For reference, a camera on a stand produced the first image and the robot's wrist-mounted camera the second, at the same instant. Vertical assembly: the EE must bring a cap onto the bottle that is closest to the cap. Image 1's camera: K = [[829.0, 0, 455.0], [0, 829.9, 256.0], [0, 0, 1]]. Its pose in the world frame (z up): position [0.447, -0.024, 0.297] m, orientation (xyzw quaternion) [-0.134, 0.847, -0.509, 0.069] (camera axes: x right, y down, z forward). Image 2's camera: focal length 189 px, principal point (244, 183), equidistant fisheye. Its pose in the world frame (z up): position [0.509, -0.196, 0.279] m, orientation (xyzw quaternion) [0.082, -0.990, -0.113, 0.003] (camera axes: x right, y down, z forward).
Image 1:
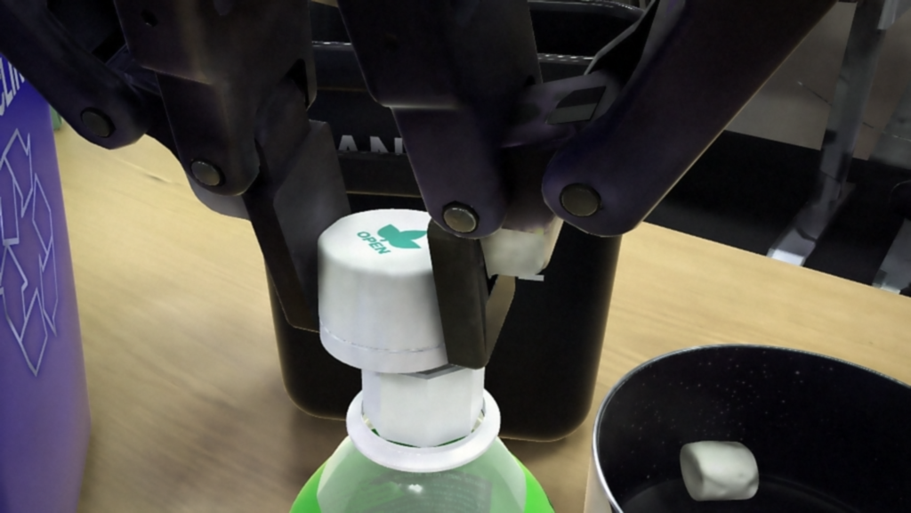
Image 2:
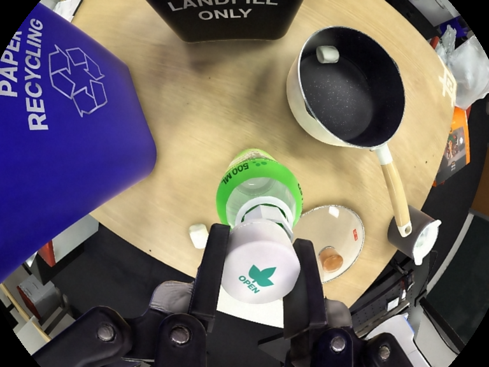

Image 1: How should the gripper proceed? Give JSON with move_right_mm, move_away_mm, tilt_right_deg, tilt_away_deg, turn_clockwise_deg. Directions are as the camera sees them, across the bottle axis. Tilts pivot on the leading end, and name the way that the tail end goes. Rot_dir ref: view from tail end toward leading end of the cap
{"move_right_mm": 5.4, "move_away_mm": 1.1, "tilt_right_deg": -2, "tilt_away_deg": -3, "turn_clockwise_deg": 0}
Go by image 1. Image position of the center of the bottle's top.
(423, 341)
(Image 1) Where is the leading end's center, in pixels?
(396, 333)
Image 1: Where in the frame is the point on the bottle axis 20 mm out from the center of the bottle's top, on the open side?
(424, 253)
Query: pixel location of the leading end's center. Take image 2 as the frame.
(256, 249)
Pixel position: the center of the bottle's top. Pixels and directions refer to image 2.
(267, 241)
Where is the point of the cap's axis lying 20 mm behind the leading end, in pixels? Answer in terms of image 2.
(260, 276)
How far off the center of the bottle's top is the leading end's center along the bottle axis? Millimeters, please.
2.9 mm
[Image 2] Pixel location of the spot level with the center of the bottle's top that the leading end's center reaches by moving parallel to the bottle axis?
(256, 245)
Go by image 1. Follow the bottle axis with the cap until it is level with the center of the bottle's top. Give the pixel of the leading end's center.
(396, 345)
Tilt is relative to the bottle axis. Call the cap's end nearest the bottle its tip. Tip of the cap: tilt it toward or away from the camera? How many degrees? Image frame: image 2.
Toward, 3°
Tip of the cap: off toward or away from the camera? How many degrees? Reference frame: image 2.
Away, 3°
